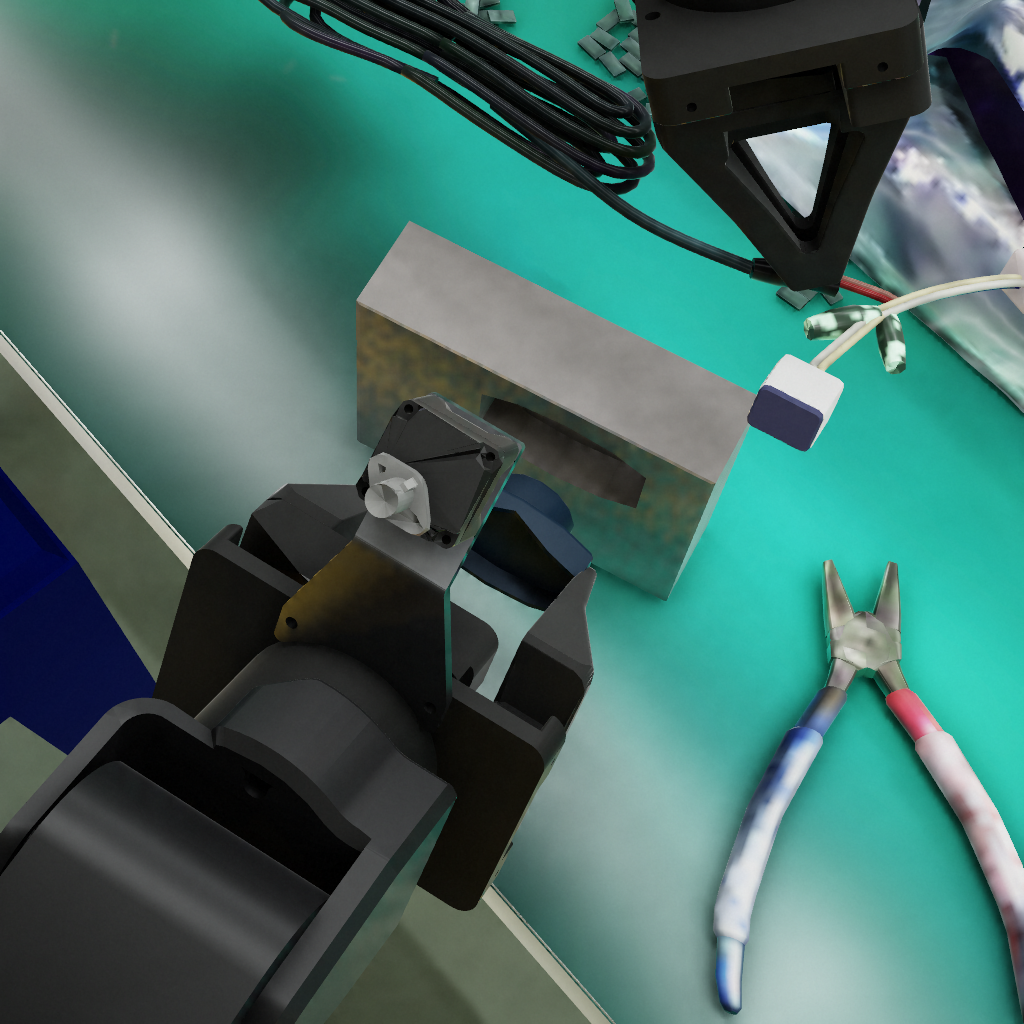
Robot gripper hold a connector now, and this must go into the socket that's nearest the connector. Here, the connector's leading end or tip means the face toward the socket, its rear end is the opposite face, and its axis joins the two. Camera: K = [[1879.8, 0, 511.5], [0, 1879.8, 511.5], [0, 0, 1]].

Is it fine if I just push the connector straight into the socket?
Not yet. Swing the connector's rear end 5 degrees right and 15 degrees away from the camera, pivoting on its leading end. Move the connector 2 mm towards the camera. Then push it straight in.
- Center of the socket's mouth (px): (559, 451)
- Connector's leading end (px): (534, 503)
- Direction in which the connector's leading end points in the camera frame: [0.49, -0.63, 0.61]
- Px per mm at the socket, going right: 3.3
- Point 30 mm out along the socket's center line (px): (512, 531)
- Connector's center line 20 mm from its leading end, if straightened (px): (502, 557)
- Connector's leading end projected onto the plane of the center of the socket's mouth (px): (561, 456)
